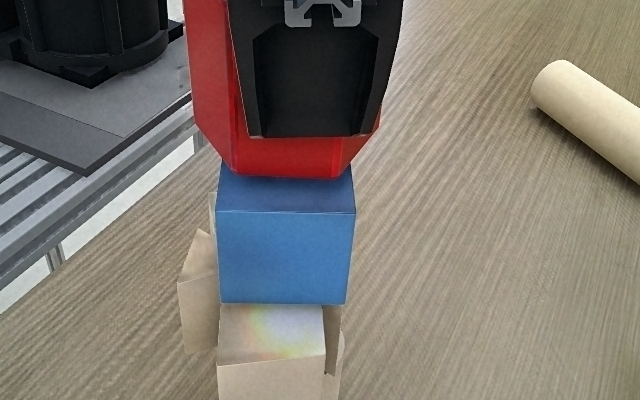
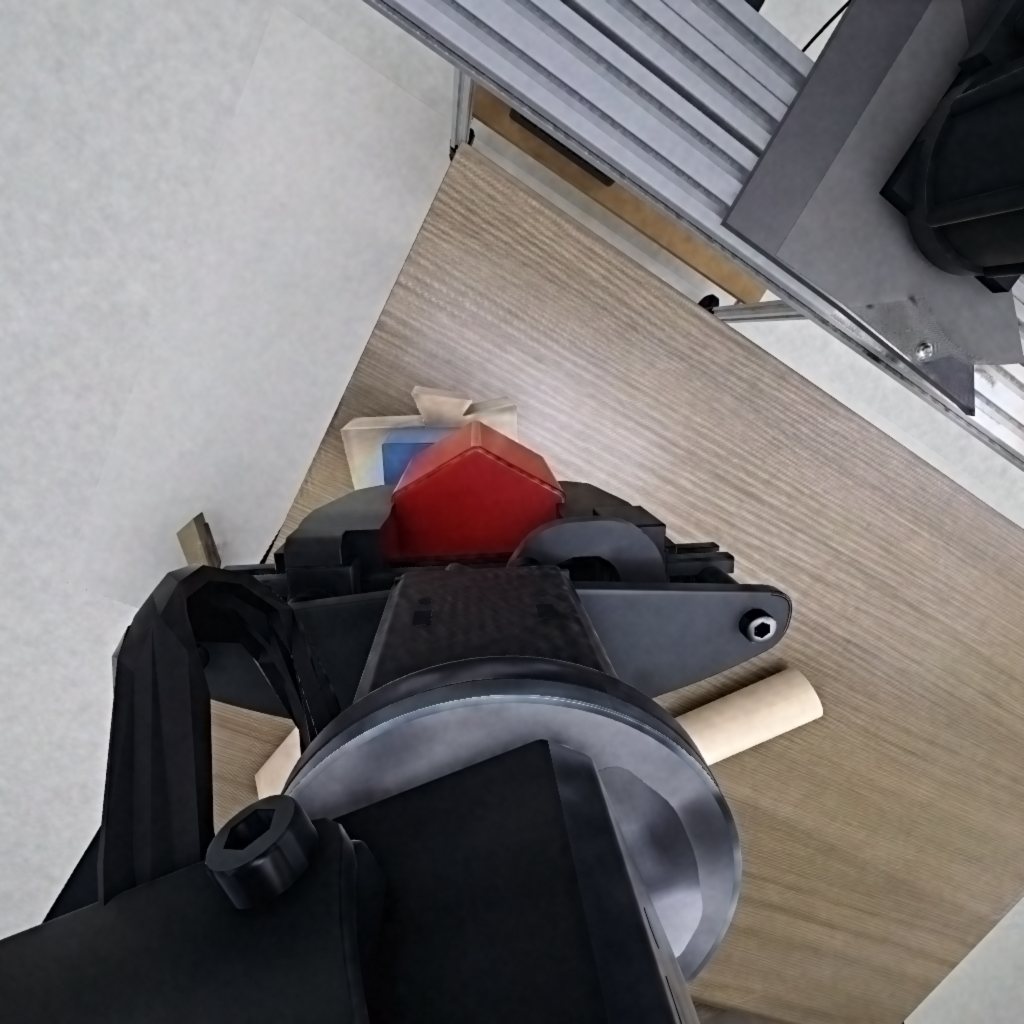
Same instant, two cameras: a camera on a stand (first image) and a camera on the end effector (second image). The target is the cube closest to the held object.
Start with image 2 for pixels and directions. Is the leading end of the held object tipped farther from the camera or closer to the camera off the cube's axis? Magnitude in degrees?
1° farther
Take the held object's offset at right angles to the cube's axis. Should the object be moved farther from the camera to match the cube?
No
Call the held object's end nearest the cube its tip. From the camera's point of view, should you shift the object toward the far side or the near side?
The near side
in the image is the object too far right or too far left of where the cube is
too far right
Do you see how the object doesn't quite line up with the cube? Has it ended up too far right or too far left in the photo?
It's ended up too far right.
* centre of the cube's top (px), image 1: [286, 170]
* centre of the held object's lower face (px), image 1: [287, 125]
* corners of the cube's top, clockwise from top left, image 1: [224, 131], [348, 135], [358, 214], [213, 211]
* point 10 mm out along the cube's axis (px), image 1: [287, 134]
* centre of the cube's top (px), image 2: [434, 492]
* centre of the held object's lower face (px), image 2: [477, 494]
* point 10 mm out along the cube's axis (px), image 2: [434, 501]
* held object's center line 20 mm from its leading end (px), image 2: [477, 514]
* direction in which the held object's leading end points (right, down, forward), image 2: [-0.07, -0.30, 0.95]
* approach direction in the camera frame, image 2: [-0.12, -0.31, 0.94]
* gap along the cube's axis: 0.4 cm
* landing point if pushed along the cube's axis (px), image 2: [476, 490]
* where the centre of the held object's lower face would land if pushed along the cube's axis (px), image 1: [286, 138]
